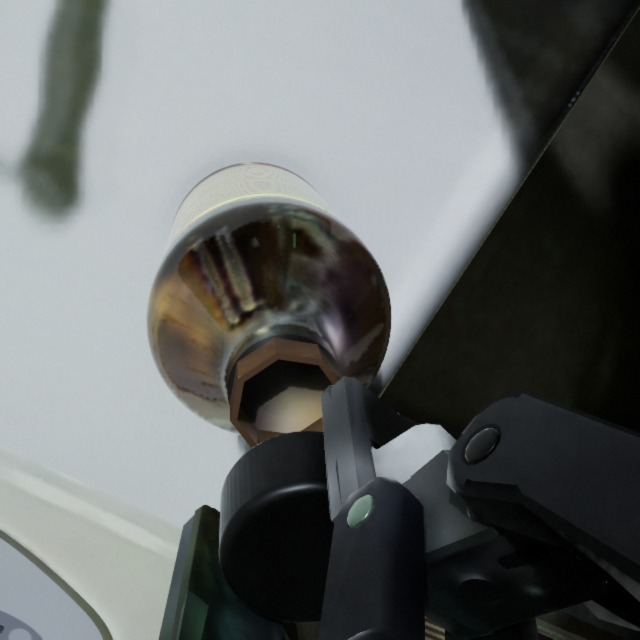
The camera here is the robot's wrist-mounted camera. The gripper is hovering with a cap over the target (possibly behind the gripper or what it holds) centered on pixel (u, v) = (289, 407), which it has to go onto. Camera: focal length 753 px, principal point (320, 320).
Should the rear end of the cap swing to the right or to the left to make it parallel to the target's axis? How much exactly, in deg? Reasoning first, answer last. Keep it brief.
Leading end at (305, 500)
10 mm back along its center line: (308, 537)
If it were straight, that would be at (311, 531)
The difference has a component of 4.5 px to the left
At about 5.83 px/mm, that's 4.5 / 5.83 = 0.8 mm
Its rear end leans asin(0.8 / 10) = 5° that way, so its leading end points to the right
Answer: 5 degrees right
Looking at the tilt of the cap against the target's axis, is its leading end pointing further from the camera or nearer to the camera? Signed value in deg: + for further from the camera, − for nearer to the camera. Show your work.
If it were straight, the cap would be seen about 31° from end-on
It's seen about 39° from end-on
Its rear end leans 39 - 31 = 8° further from the camera, so its leading end points nearer to the camera
Answer: -8
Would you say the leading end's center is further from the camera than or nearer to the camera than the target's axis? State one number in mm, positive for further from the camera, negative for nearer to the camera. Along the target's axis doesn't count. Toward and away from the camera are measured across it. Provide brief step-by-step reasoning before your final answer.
Leading end at (305, 500), target at (289, 407)
Gap along the axis ≈ 25.1 mm
Pushed straight on, it lands at (292, 440)
Its miss has a component of 32.4 px further from the camera
Scale that way ≈ 4.25 px/mm
Offset = 32.4 / 4.25 = 7.6 mm
Answer: 7.6
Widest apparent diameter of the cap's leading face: 168 px
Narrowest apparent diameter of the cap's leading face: 135 px
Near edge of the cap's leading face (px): (289, 431)
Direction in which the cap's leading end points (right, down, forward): [-0.07, -0.42, 0.90]
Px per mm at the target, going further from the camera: 4.3
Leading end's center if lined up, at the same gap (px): (301, 463)
